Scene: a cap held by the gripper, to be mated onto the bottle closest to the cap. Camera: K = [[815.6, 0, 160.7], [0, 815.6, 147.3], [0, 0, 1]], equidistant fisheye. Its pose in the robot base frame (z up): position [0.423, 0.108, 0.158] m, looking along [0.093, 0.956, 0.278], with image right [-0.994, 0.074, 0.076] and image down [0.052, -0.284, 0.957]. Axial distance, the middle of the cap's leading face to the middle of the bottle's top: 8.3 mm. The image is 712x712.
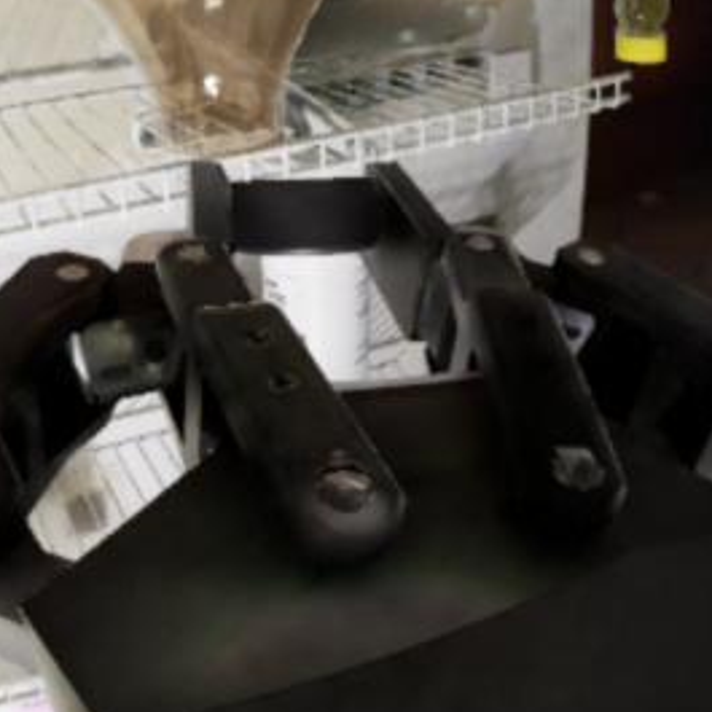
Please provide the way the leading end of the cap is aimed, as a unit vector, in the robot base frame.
[-0.03, 0.35, -0.94]
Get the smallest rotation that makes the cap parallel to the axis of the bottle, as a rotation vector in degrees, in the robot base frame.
[-21, -2, 0]
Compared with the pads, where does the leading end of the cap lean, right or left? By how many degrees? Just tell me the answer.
1° left
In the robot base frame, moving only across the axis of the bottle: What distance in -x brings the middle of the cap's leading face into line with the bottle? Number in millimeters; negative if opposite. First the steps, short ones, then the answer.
Move right ≈ -15.6 mm, along [-1.00, -0.03, 0.00]
Move away from the camera ≈ 4.1 mm, along [-0.03, 1.00, 0.00]
x: -15.6 × -1.0 + 4.1 × -0.03 = 15.5 mm
=> -15.5
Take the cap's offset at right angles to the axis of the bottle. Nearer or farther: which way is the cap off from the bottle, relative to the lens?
Nearer
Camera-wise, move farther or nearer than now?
Farther
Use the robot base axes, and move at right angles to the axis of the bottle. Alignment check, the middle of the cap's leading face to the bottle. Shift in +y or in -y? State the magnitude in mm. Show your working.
Move right ≈ -15.6 mm, along [-1.00, -0.03, 0.00]
Move away from the camera ≈ 4.1 mm, along [-0.03, 1.00, 0.00]
y: -15.6 × -0.03 + 4.1 × 1.0 = 4.6 mm
=> 4.6 mm +y
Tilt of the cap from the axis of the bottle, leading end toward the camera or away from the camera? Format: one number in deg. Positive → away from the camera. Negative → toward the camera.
+21
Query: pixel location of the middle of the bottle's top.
[220, 137]
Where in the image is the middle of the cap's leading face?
[301, 180]
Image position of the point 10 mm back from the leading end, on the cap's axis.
[302, 231]
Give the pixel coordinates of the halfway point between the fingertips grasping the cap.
[291, 199]
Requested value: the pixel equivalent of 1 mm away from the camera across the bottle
1.4
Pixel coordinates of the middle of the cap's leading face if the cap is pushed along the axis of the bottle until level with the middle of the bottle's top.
[300, 139]
